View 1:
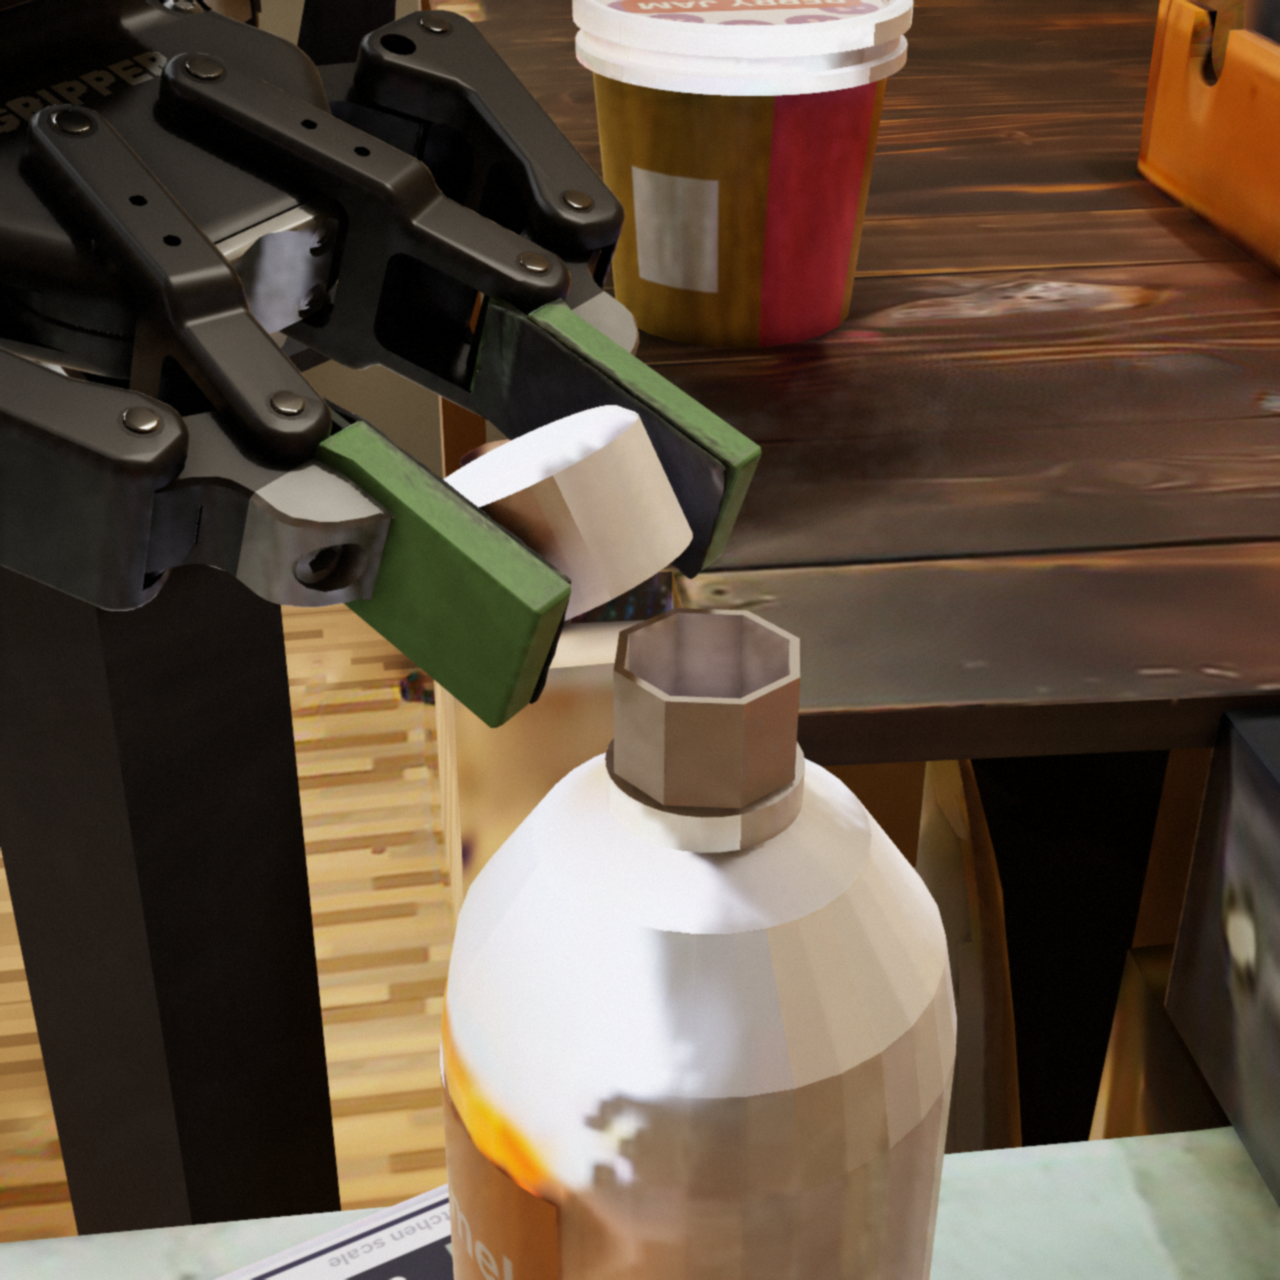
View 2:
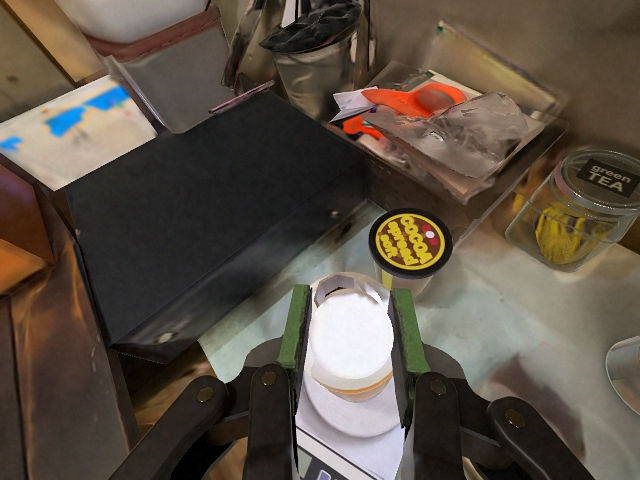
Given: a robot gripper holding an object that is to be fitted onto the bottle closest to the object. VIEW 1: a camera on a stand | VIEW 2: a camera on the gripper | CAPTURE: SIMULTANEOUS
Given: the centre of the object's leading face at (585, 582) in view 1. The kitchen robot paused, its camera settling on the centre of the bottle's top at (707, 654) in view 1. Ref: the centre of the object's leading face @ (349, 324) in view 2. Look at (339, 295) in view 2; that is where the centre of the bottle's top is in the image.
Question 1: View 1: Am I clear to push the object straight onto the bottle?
No. Tilt the object's upper end 25° right and 14° closer to the camera, pivoting on its bottom. Move the object 17.2 mm right and 5.3 mm closer to the camera. Then push it straight on.
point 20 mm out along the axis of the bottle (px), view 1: (711, 526)
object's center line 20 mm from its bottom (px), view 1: (524, 454)
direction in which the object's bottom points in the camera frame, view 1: [0.41, 0.87, 0.26]
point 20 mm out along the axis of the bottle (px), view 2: (336, 279)
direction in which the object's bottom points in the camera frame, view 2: [0.09, 0.08, 0.99]
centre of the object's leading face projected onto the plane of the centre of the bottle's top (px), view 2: (350, 329)
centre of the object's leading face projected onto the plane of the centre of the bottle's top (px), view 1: (585, 634)
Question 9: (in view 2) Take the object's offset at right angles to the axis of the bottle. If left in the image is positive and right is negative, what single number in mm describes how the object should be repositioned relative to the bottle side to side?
+1.7 mm
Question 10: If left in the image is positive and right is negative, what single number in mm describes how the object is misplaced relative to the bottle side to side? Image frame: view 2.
-1.7 mm
